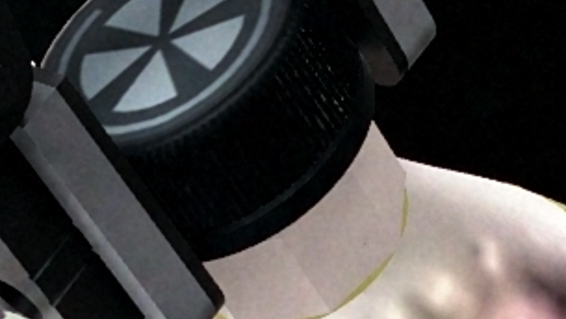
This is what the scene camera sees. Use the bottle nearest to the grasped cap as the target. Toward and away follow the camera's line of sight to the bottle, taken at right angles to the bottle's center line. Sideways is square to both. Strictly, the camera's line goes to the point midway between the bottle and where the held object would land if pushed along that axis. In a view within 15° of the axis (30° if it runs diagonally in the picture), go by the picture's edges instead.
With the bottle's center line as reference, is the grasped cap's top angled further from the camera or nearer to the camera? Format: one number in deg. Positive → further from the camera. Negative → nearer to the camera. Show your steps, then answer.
Bottom at [237, 147]
10 mm back along its center line: [191, 82]
If it were straight, that would be at [196, 84]
The difference has a component of 4.3 px further from the camera
At about 6.25 px/mm, that's 4.3 / 6.25 = 0.7 mm
Its top leans asin(0.7 / 10) = 4° that way, so its bottom points nearer to the camera
=> 4
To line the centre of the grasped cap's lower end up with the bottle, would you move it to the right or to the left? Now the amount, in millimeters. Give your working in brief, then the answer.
Bottom at [237, 147], bottle at [246, 158]
Gap along the axis ≈ 2.0 mm
Pushed straight on, it lands at [245, 159]
Its miss has a component of 1.3 px to the left
Scale that way ≈ 9.72 px/mm
Offset = 1.3 / 9.72 = 0.1 mm
=> 0.1 mm right
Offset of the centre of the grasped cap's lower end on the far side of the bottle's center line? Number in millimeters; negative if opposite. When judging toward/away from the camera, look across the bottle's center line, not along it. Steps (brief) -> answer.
Bottom at [237, 147], bottle at [246, 158]
Gap along the axis ≈ 2.0 mm
Pushed straight on, it lands at [245, 159]
Its miss has a component of 0.2 px nearer to the camera
Scale that way ≈ 6.33 px/mm
Offset = 0.2 / 6.33 = 0.0 mm
=> 0.0
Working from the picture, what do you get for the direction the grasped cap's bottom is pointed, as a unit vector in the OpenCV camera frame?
[0.49, 0.66, 0.56]
